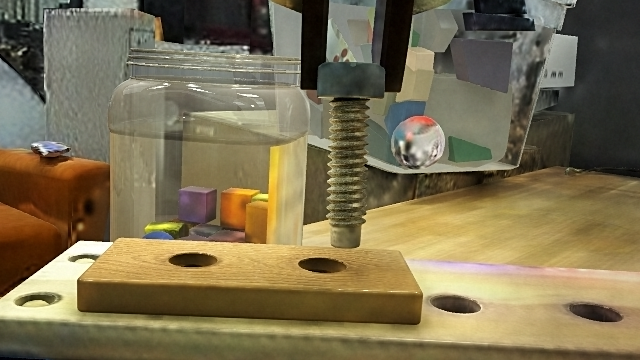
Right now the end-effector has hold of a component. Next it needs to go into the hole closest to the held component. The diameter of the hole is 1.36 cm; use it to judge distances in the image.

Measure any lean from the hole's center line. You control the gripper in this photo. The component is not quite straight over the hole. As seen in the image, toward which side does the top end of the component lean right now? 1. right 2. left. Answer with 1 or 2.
2
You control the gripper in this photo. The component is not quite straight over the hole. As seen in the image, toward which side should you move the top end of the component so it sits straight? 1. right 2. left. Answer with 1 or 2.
1
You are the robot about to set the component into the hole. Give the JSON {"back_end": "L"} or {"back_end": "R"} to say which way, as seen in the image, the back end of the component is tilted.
{"back_end": "L"}
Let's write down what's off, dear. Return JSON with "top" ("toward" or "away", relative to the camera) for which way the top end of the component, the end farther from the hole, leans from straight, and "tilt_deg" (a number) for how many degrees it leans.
{"top": "away", "tilt_deg": 5}
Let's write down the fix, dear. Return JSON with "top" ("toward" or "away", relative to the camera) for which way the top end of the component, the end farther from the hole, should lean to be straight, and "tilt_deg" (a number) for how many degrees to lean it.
{"top": "toward", "tilt_deg": 5}
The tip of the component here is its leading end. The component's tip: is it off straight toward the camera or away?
Toward, by 5°.
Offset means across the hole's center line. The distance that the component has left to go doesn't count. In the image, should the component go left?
Yes
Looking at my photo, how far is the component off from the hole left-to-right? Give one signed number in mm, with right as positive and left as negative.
+6 mm
